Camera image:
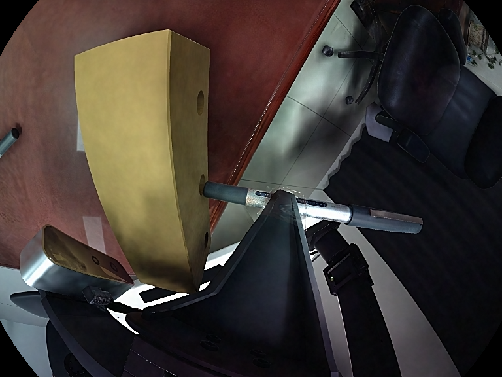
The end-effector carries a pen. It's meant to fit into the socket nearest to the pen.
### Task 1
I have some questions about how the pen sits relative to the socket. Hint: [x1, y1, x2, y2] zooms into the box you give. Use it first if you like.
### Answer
[180, 140, 280, 240]
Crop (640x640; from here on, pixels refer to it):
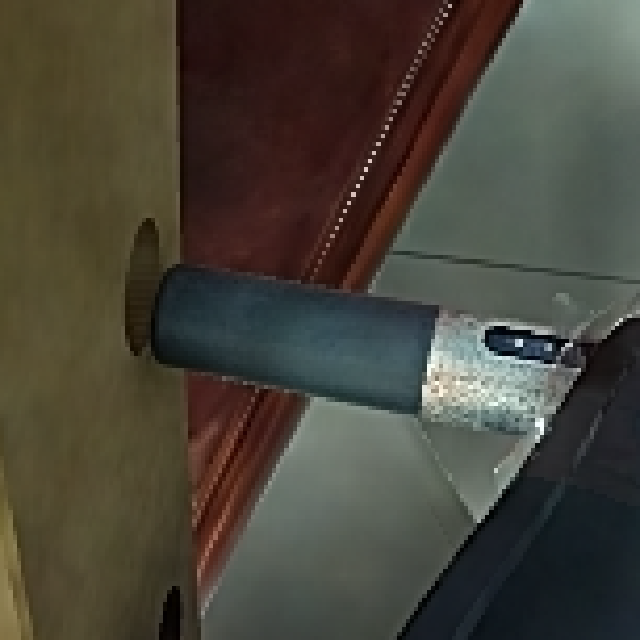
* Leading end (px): [163, 312]
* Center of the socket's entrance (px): [143, 286]
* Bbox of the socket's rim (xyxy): [124, 217, 160, 356]
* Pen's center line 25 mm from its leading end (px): [464, 368]
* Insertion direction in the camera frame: [-1.00, -0.10, -0.01]
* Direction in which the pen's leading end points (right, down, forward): [-0.98, -0.18, 0.04]
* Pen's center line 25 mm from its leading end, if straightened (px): [468, 342]
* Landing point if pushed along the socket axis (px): [151, 311]
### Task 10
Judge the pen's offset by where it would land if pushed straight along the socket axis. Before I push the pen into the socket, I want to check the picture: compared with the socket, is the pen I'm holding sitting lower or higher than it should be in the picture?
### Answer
lower
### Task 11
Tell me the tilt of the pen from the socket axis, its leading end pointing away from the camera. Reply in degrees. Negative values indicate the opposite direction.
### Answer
3
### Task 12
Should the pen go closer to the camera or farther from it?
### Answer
Closer
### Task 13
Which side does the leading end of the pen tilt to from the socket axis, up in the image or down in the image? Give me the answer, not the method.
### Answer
Up
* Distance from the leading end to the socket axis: 4.0 mm
